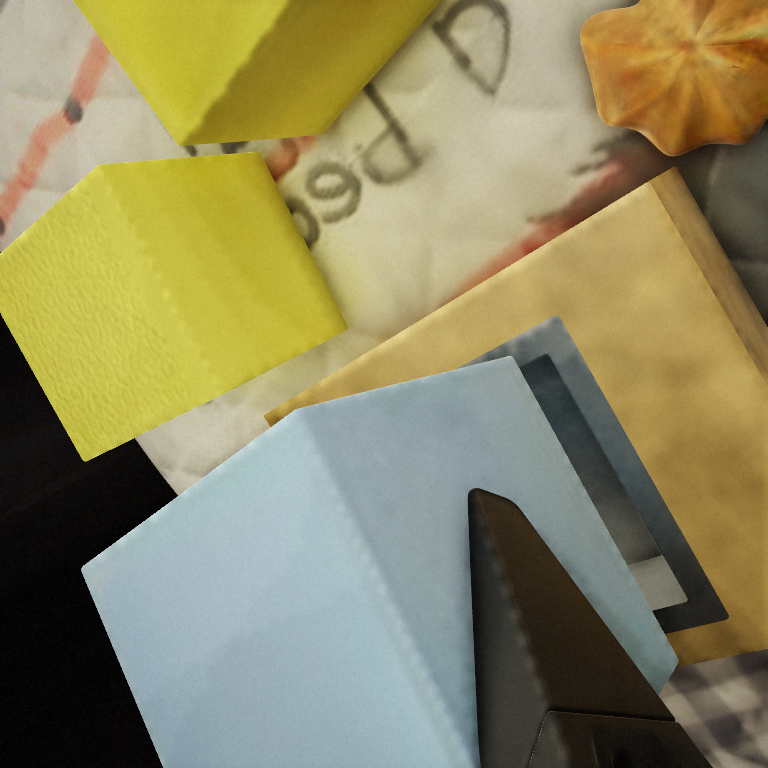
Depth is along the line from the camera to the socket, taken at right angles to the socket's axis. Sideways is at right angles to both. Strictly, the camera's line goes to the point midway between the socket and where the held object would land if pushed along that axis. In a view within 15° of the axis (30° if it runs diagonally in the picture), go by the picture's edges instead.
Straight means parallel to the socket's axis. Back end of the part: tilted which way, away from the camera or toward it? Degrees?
Toward the camera, 5°

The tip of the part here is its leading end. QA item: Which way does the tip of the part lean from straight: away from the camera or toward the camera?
The tip leans 5° away from the camera.

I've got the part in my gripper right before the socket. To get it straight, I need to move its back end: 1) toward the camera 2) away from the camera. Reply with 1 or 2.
2

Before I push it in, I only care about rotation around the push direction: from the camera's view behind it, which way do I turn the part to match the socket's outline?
Clockwise

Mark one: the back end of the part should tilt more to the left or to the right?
right

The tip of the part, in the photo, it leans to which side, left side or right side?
right

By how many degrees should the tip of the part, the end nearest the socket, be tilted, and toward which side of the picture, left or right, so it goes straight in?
12° to the left

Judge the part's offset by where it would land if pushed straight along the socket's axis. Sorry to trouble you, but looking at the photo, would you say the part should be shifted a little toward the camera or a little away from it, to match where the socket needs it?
away
